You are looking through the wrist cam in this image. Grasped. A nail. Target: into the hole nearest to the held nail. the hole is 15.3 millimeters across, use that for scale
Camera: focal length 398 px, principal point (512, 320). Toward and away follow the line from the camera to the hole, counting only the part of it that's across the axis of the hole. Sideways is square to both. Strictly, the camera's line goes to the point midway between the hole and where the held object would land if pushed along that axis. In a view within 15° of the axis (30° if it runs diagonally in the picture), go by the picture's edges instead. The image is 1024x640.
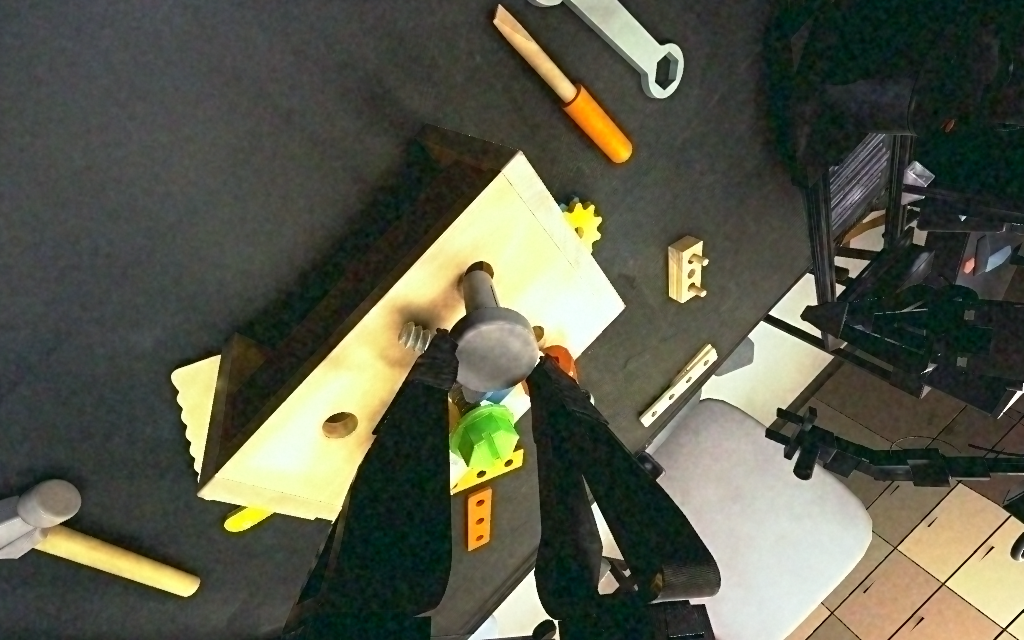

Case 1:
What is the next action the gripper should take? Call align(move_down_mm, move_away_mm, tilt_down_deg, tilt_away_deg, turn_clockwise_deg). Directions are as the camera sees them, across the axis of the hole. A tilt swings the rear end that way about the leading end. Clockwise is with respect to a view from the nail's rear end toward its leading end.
align(-3.0, 2.0, -16, 9, 0)
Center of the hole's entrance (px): (479, 276)
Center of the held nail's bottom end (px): (477, 283)
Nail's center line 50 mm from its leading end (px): (492, 351)
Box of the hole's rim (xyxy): [464, 261, 493, 291]
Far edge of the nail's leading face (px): (486, 293)
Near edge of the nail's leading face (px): (467, 273)
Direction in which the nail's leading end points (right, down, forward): [-0.18, -0.56, 0.81]
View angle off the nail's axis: 30 degrees
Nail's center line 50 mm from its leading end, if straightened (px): (533, 337)
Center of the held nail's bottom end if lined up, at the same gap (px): (484, 281)
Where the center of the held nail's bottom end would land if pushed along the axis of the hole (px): (472, 278)
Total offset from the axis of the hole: 3.6 mm
